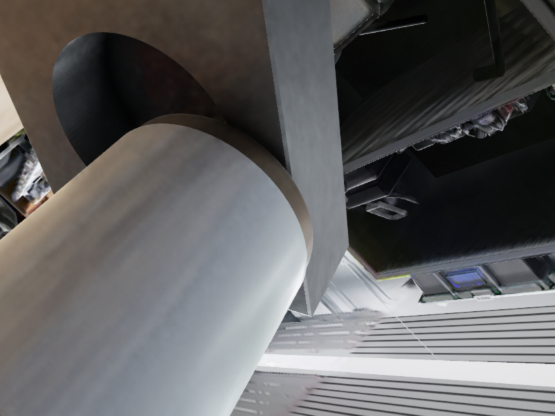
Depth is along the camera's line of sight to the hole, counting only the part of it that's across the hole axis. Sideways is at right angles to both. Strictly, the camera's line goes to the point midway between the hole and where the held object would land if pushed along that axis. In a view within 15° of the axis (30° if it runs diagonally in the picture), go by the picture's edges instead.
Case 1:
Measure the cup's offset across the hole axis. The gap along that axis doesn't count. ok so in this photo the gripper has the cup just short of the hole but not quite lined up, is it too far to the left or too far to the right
too far to the right

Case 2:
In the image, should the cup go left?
Yes

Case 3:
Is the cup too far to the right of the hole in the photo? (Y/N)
Y

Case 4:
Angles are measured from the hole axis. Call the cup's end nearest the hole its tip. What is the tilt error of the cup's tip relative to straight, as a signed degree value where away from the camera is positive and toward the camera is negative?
+2°
